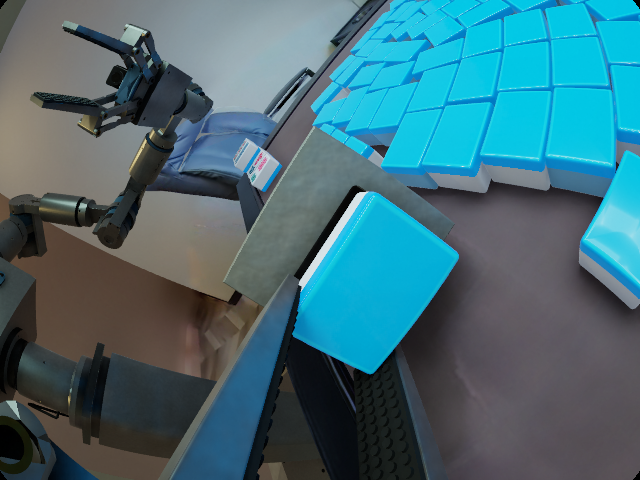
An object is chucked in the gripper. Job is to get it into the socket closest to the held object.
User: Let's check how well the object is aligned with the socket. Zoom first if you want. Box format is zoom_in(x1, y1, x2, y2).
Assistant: zoom_in(260, 120, 510, 370)
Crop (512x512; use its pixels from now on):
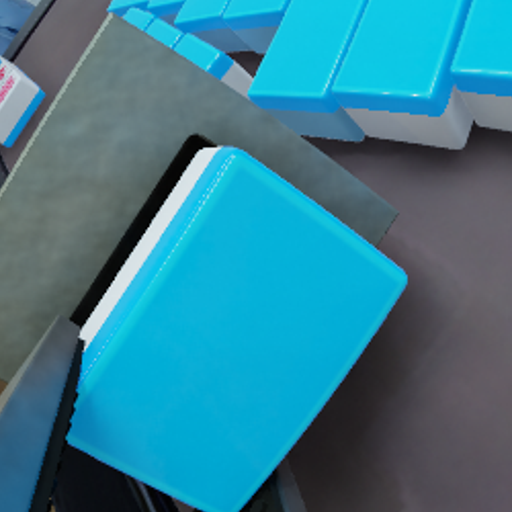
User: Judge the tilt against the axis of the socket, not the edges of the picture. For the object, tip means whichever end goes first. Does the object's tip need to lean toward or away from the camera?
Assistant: It needs to lean toward the camera.
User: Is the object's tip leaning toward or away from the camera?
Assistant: It's leaning away from the camera.
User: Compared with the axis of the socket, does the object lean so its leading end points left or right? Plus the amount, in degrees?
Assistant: 5 degrees left
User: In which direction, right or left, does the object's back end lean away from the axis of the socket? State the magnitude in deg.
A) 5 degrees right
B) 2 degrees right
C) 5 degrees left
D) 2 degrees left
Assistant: A
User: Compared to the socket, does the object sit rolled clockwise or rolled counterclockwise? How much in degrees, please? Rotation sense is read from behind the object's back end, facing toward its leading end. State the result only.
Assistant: 0 degrees
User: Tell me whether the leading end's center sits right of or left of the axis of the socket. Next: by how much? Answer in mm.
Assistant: 0 mm
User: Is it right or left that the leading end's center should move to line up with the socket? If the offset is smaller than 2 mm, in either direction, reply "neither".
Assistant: neither
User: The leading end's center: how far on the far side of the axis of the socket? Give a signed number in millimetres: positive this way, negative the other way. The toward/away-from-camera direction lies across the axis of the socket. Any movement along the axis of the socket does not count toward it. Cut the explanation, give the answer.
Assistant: 2
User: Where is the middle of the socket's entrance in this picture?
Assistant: (198, 293)
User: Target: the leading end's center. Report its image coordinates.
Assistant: (206, 312)
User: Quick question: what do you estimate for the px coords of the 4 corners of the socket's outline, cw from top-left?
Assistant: (193, 128), (346, 235), (199, 431), (51, 346)
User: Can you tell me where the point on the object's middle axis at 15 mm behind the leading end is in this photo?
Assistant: (223, 338)
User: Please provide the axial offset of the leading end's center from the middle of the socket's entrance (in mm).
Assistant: 7
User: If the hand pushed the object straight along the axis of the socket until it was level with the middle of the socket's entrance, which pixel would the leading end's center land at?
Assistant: (202, 300)
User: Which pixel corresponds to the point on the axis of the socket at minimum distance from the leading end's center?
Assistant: (202, 305)
